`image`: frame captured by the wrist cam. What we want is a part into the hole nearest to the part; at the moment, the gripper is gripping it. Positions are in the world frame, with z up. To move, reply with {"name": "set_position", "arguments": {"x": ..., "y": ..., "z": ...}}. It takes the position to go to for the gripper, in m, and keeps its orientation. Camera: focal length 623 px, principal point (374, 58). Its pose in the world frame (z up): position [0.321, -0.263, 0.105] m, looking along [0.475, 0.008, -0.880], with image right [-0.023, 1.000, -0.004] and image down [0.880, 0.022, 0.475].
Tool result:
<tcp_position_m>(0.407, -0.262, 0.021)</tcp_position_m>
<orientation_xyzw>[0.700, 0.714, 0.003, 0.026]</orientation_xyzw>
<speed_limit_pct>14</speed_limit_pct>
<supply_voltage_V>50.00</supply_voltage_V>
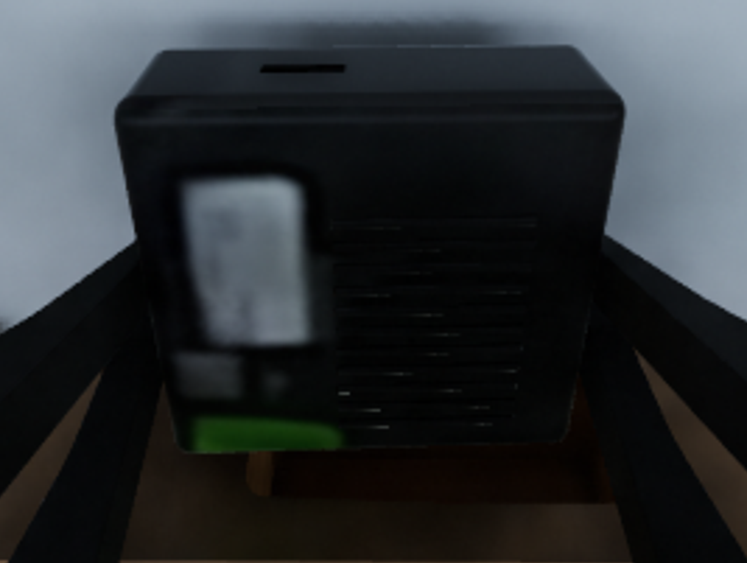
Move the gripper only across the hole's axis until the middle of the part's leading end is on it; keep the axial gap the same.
{"name": "set_position", "arguments": {"x": 0.407, "y": -0.246, "z": 0.022}}
